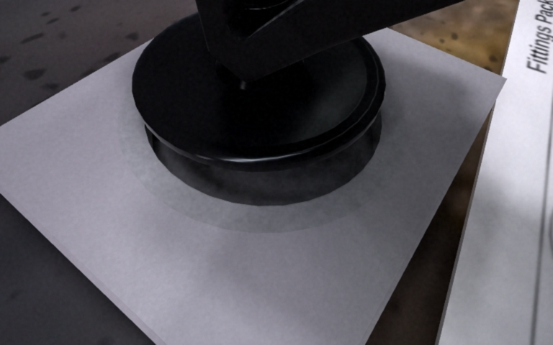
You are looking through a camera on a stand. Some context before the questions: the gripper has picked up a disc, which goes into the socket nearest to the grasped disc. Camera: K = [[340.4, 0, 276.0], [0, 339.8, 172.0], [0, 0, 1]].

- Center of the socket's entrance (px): (265, 104)
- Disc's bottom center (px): (260, 74)
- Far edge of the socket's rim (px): (266, 35)
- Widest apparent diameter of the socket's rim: 237 px
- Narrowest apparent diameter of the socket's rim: 170 px
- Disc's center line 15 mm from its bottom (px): (259, 30)
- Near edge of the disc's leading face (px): (256, 173)
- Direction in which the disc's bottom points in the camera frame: [-0.02, 0.58, 0.81]
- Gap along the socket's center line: 9.0 mm
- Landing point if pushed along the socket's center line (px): (259, 96)
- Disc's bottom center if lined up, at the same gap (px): (266, 82)

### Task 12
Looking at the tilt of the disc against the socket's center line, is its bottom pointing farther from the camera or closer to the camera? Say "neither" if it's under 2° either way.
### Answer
neither

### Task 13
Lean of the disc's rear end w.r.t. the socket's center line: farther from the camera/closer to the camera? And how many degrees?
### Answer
1° farther

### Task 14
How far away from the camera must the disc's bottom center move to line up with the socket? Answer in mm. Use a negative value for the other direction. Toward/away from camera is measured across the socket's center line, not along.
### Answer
-3.6

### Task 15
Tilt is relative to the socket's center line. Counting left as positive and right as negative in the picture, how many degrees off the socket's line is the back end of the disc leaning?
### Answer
2°

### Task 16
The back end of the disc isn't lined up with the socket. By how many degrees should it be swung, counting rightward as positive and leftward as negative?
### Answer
+2°
